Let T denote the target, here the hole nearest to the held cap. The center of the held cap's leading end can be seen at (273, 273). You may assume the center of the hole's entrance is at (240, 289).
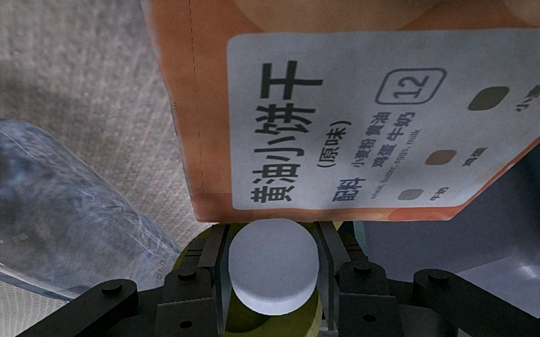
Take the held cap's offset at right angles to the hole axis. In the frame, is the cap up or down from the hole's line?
It's up from the line in the frame.

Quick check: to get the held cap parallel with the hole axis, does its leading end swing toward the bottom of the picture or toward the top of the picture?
up

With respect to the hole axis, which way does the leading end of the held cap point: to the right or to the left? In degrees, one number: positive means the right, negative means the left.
-8
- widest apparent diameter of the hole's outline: 85 px
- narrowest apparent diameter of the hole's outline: 78 px
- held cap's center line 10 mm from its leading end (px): (273, 261)
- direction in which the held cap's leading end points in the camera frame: [0.02, 0.61, 0.79]
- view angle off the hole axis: 18 deg
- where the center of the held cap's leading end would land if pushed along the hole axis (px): (278, 282)
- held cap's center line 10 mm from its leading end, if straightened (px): (269, 265)
